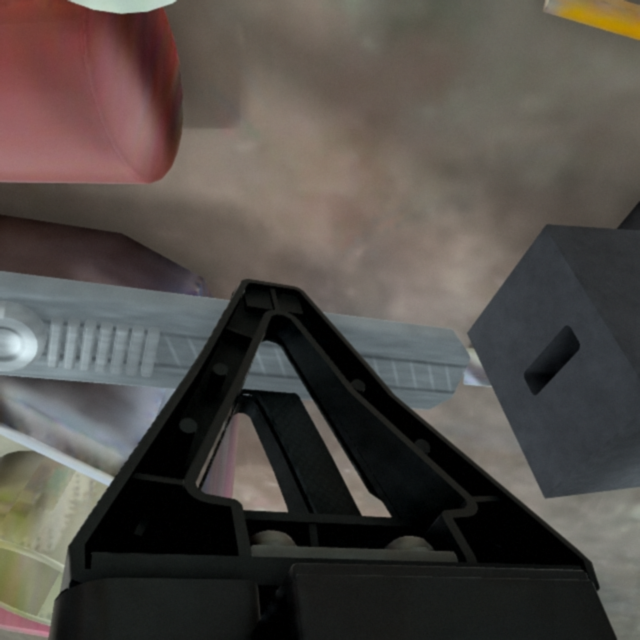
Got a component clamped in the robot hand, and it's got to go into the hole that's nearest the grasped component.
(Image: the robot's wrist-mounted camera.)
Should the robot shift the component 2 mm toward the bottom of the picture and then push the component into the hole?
No. That move goes the wrong way. Swing the component's rear end 7° toward the bottom of the picture and 3° nearer to the camera, pivoting on its leading end. Roll it 17° clockwise, as seen from its rear end. Shift the component 2 mm toward the top of the picture. Then slide it straight in.

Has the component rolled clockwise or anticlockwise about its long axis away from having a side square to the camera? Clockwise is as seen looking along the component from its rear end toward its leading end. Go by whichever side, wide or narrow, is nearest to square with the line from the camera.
clockwise

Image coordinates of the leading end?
x=458, y=372

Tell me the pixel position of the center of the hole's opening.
x=550, y=361

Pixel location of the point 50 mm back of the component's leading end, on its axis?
x=257, y=350

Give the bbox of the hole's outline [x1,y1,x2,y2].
[522, 322, 581, 397]

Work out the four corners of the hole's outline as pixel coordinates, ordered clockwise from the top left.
x=567, y=322, x=581, y=346, x=534, y=397, x=522, y=374

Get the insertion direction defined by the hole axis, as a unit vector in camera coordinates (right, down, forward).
[0.92, 0.00, 0.39]

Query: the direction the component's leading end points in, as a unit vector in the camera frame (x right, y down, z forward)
[0.93, 0.12, 0.34]

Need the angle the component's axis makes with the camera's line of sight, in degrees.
59°

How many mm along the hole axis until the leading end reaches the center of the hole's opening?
28 mm

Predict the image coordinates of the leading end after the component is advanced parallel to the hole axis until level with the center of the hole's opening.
x=550, y=369

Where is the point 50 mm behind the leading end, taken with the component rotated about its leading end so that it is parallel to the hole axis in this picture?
x=259, y=378
